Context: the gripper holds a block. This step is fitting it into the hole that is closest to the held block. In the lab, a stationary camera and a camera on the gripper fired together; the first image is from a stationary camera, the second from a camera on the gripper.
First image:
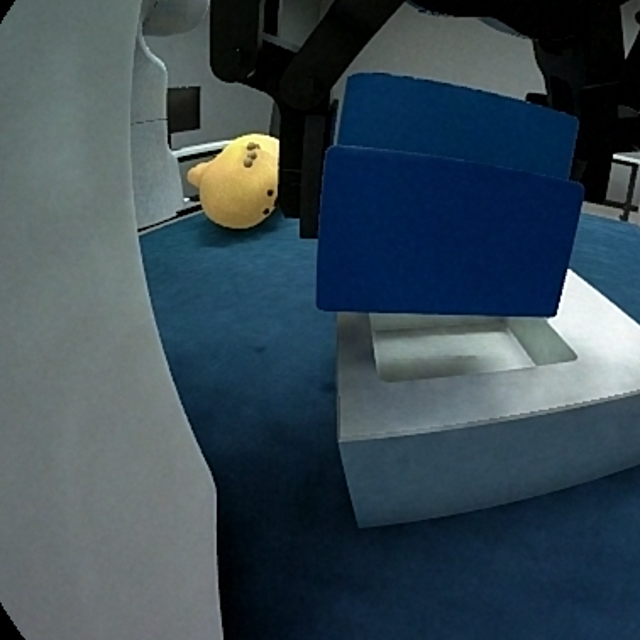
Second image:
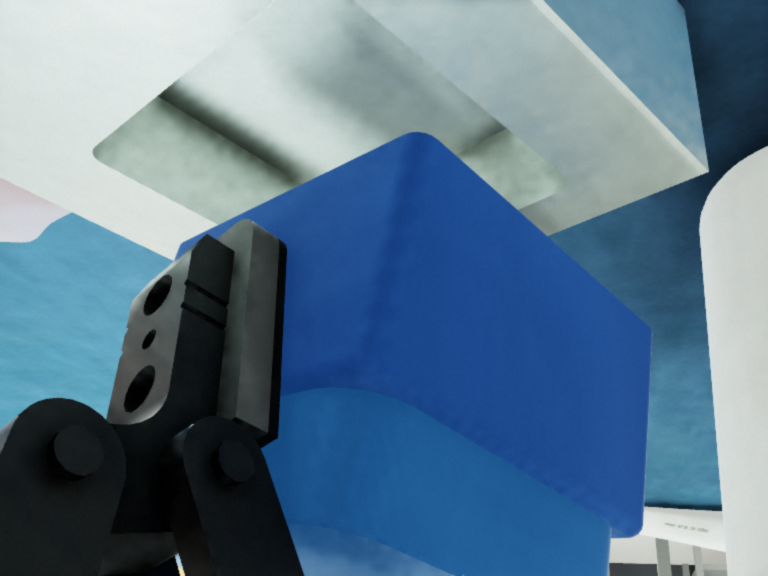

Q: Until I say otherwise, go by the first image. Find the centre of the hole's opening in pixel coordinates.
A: (460, 319)
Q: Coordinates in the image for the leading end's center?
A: (423, 275)
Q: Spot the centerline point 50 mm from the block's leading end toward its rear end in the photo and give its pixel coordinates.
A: (446, 118)
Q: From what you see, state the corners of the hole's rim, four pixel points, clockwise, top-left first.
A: (366, 287), (509, 280), (581, 359), (379, 383)
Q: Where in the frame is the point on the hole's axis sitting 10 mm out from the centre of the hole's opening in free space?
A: (462, 295)
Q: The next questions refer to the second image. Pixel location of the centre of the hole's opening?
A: (328, 169)
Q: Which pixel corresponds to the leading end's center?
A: (410, 288)
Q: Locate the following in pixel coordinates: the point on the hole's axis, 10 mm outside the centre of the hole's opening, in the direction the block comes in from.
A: (323, 212)
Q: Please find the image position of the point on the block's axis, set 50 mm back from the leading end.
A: (350, 561)
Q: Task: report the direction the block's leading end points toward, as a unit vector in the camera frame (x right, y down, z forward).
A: [0.20, -0.85, 0.49]
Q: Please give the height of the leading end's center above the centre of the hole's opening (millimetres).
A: 21.7 mm
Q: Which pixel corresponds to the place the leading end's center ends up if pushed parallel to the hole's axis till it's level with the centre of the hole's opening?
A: (415, 192)
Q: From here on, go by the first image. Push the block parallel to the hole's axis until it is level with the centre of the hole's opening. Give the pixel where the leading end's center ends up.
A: (421, 333)
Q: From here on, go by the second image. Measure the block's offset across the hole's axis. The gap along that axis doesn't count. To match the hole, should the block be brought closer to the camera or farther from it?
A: Closer
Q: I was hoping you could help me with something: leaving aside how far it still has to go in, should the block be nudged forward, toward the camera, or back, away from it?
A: forward
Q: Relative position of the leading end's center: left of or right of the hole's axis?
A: right
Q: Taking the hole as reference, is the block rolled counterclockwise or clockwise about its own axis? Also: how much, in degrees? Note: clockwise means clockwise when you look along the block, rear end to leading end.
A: 0°
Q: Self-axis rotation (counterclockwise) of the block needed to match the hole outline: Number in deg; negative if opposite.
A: 0
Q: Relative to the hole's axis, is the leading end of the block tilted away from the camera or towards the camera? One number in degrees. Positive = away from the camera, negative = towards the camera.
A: 0
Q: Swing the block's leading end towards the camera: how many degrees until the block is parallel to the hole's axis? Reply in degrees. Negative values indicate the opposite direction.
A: 0
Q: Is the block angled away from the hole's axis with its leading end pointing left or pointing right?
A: right
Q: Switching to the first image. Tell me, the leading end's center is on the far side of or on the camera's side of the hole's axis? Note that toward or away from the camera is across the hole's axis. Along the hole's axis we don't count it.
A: camera's side
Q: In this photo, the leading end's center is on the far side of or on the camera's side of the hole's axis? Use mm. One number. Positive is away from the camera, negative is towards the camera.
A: -11.7
